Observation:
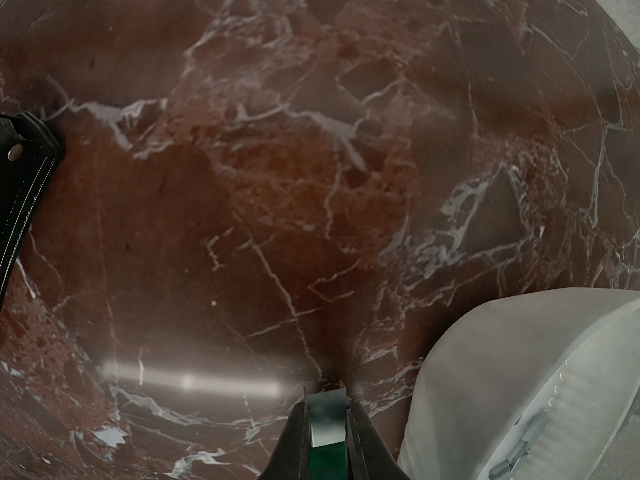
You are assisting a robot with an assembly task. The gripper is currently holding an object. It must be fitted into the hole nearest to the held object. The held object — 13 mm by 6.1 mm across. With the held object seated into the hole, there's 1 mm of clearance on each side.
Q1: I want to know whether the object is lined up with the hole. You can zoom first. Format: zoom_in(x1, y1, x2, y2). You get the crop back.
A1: zoom_in(230, 340, 360, 470)
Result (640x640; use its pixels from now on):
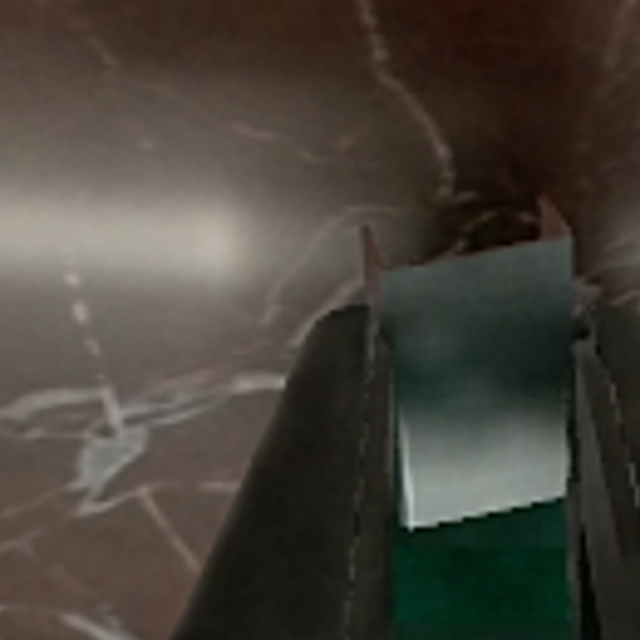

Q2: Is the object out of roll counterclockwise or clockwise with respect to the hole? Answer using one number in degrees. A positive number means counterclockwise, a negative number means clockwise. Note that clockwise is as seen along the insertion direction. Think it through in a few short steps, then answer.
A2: Across its leading end, its midline runs from (393, 503) to (566, 467)
Matched to the hole, that would run from (391, 488) to (571, 481)
So it's rolled about 15° counterclockwise
Answer: 15

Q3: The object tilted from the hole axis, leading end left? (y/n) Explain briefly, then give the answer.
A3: Leading end at (481, 486)
20 mm back along its center line: (468, 270)
If it were straight, that would be at (487, 281)
The difference has a component of 19.5 px left
At about 15.2 px/mm, that's 19.5 / 15.2 = 1.3 mm
Its tail end leans asin(1.3 / 20) = 4° that way, so its leading end points right
Answer: No

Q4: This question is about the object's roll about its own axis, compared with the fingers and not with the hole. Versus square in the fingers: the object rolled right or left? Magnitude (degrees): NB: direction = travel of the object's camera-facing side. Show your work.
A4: Across its leading end, its midline runs from (393, 503) to (566, 467)
Square in the fingers, that would run from (391, 490) to (571, 479)
So it's rolled about 13° right
Answer: Right, 13°

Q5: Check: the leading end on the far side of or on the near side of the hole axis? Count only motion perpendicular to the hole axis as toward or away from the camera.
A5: Far side

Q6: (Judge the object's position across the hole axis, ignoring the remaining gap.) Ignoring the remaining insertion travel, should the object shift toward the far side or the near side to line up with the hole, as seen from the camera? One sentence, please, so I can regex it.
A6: It should shift toward the near side.

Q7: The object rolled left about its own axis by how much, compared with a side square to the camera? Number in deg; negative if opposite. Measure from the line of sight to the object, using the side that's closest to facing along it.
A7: -13
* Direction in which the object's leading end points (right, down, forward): [0.05, 1.00, 0.07]
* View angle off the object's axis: 48°
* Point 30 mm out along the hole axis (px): (485, 294)
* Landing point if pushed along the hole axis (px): (478, 569)
